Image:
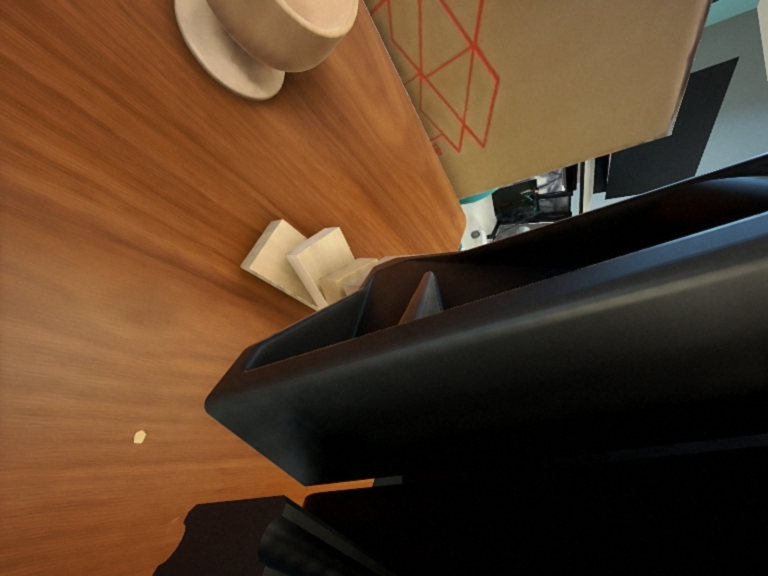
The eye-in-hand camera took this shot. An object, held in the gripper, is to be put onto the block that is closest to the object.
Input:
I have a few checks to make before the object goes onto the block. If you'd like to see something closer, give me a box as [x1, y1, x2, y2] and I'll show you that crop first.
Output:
[310, 230, 430, 350]
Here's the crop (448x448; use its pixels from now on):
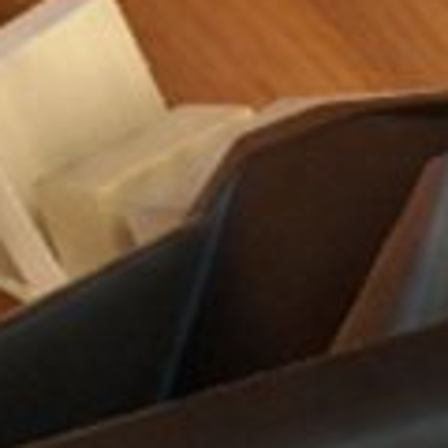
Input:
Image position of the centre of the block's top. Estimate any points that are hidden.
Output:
[209, 240]
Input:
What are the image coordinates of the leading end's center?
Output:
[247, 246]
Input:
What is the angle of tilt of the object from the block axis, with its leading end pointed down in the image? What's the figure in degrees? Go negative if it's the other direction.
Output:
1
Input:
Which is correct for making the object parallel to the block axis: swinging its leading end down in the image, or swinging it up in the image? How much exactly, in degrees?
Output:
Up, 1°
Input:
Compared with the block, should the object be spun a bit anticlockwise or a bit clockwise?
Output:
clockwise
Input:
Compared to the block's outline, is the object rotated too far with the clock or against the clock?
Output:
against
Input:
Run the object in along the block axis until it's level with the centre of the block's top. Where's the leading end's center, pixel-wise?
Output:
[211, 239]
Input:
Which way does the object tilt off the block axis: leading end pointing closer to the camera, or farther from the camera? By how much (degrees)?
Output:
Farther, 7°
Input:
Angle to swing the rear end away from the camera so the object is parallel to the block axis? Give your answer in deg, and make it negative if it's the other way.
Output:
7
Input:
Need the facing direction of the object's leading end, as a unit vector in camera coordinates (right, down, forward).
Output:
[-0.64, -0.08, 0.76]
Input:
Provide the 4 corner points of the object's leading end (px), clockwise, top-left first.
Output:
[115, 204], [279, 95], [351, 280], [213, 401]
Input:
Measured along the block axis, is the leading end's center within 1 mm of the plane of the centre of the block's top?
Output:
No
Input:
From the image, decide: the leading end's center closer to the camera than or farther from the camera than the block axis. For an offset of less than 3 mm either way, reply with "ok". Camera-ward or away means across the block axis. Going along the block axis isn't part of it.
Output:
ok
